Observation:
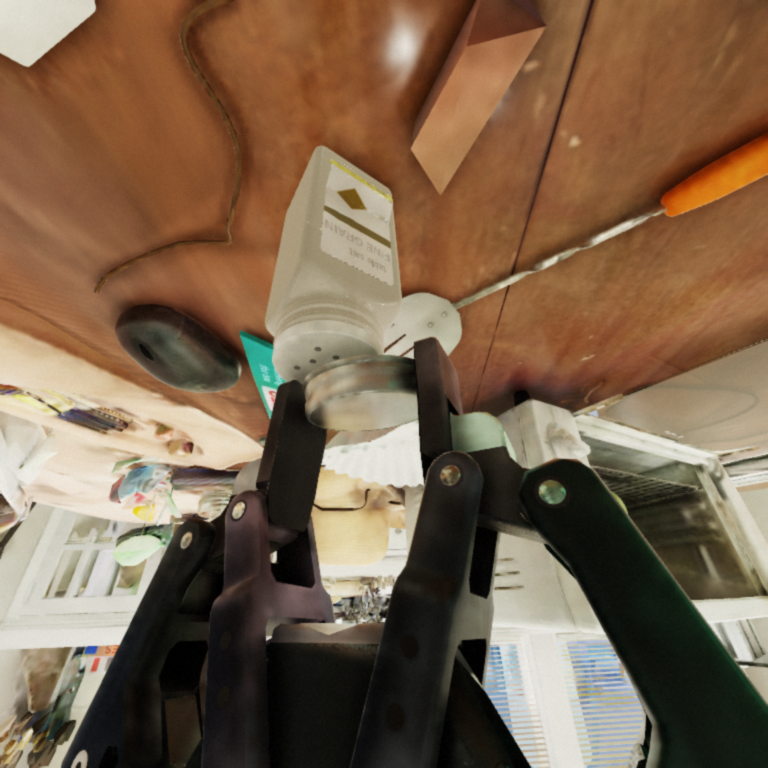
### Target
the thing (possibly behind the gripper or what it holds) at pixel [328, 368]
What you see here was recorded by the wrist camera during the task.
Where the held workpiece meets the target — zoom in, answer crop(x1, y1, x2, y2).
crop(200, 230, 560, 590)
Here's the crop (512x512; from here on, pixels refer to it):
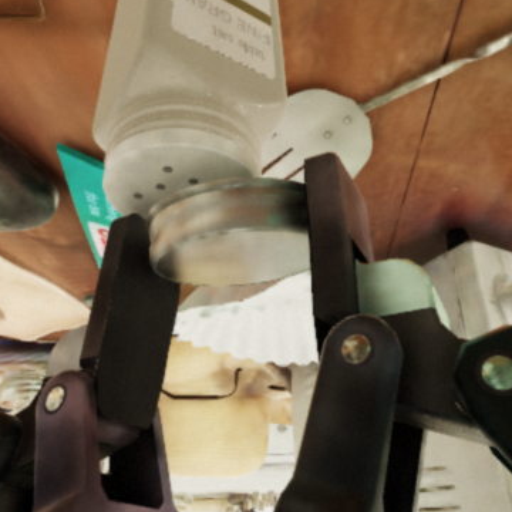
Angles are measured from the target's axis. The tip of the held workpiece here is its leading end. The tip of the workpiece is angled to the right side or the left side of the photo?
It is angled to the left side.
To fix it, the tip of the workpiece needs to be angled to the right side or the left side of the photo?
It needs to be angled to the right side.
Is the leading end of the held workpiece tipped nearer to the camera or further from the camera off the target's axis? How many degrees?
9 degrees nearer
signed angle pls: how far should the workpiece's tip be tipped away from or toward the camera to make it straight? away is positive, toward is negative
+9°
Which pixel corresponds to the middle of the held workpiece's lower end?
(239, 218)
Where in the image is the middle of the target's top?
(183, 196)
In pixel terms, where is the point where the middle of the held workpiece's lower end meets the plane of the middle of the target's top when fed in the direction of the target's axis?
(239, 195)
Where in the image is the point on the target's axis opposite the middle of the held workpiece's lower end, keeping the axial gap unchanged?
(182, 219)
